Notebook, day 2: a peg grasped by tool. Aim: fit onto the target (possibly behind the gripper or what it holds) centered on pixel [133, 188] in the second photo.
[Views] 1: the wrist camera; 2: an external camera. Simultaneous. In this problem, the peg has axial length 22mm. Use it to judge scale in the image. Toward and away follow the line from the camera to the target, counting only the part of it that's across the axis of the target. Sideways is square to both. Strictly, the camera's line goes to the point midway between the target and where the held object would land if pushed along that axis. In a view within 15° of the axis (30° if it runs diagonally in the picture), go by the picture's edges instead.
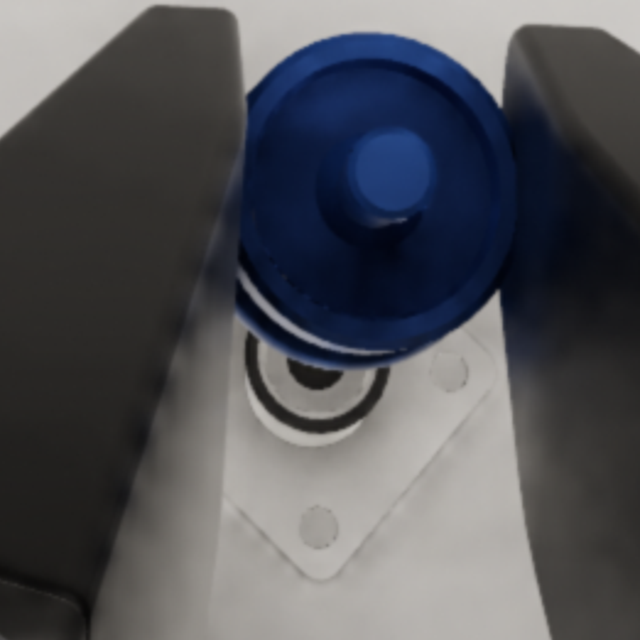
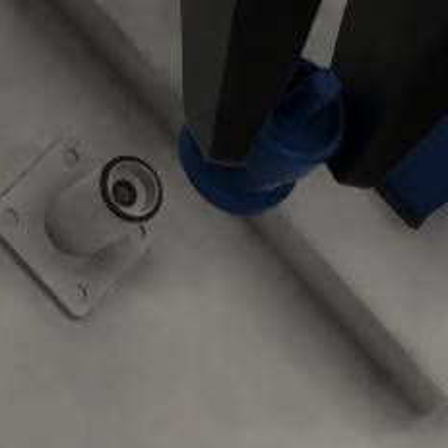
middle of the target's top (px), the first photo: [317, 354]
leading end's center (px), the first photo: [343, 213]
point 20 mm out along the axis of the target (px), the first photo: [330, 317]
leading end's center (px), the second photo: [233, 158]
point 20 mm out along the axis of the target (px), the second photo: [215, 136]
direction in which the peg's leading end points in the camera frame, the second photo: [-0.51, 0.35, 0.79]
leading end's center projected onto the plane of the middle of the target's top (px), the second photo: [129, 221]
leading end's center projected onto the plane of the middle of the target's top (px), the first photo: [326, 275]
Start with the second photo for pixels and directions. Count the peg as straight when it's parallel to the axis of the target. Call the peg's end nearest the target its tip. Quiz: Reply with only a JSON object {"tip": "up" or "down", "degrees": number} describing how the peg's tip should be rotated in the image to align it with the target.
{"tip": "up", "degrees": 4.6}
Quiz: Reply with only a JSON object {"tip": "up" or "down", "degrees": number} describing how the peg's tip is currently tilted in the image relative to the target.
{"tip": "down", "degrees": 4.6}
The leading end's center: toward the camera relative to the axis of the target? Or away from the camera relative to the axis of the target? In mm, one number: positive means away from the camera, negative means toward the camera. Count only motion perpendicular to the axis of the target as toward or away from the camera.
-3
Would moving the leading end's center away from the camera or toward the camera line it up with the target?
away
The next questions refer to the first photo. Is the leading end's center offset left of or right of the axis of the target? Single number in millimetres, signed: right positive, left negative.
1
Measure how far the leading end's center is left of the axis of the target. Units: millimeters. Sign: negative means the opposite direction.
-1
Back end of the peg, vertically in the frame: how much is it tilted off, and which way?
3.7°, down
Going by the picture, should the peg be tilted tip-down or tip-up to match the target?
tip-down
